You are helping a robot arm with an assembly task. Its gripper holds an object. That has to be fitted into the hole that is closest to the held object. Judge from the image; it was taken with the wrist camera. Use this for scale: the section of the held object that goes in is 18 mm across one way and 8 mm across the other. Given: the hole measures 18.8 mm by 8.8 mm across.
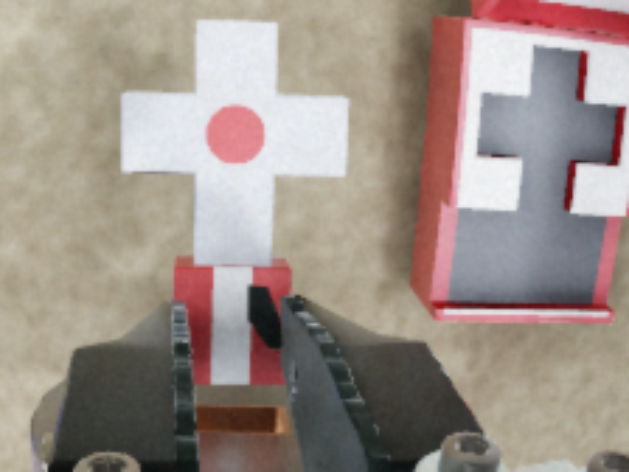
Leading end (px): (228, 375)
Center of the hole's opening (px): (224, 418)
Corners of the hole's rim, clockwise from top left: (169, 404), (278, 407), (283, 432), (167, 429)
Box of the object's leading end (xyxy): [172, 366, 286, 385]
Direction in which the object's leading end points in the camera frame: [-0.01, 0.97, 0.24]
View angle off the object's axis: 68°
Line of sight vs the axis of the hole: 62°
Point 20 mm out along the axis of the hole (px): (230, 306)
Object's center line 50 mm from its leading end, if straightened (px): (243, 61)
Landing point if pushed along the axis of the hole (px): (226, 419)

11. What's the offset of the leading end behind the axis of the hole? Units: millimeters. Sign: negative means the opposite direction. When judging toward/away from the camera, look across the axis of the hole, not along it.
-0.4

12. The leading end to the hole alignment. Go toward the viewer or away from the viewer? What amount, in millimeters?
Away, 0.4 mm

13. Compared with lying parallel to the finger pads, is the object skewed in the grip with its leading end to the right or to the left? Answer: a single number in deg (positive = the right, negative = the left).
0

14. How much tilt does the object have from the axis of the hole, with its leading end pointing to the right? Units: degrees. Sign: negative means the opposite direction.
+1

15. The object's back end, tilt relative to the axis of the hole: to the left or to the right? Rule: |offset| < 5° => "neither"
neither

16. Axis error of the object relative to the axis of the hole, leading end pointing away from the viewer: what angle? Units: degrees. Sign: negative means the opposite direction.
-4

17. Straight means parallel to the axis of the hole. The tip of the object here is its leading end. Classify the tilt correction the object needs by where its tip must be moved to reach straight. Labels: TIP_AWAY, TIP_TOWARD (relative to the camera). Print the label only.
TIP_AWAY
